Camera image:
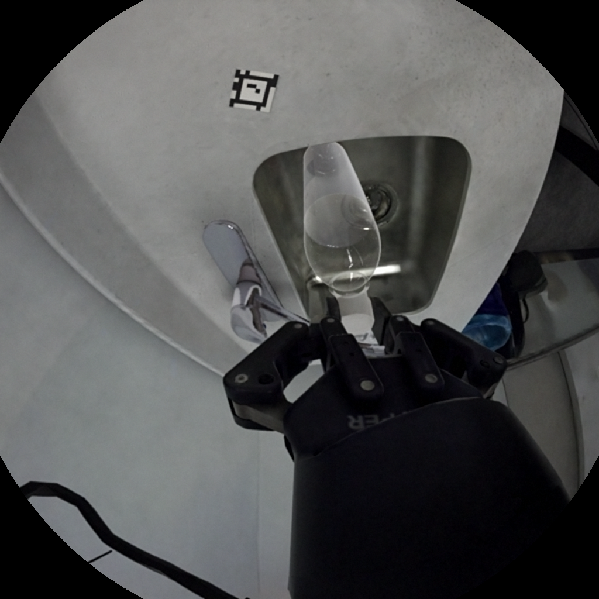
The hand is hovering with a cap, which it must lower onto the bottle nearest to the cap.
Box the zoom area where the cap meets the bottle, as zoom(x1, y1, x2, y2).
zoom(310, 260, 410, 360)
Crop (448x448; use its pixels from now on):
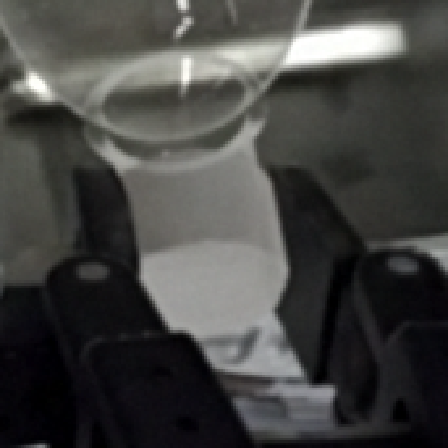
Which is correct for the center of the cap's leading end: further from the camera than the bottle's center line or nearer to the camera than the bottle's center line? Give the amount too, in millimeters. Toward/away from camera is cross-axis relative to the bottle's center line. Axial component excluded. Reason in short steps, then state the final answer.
Leading end at (187, 205), bottle at (176, 121)
Gap along the axis ≈ 17.7 mm
Pushed straight on, it lands at (175, 121)
Its miss has a component of 0.1 px further from the camera
Scale that way ≈ 3.36 px/mm
Offset = 0.1 / 3.36 = 0.0 mm
Final answer: 0.0 mm
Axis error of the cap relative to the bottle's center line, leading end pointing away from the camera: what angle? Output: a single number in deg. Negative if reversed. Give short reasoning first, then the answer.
If it were straight, the cap would be seen about 58° from end-on
It's seen about 54° from end-on
Its tail end leans 58 - 54 = 4° nearer to the camera, so its leading end points further from the camera
Final answer: 4
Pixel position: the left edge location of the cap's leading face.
(100, 217)
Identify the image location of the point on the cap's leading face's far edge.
(193, 253)
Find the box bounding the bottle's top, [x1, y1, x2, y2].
[83, 60, 267, 174]
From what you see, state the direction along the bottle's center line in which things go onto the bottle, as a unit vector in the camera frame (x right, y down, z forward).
[0.01, -0.83, 0.56]
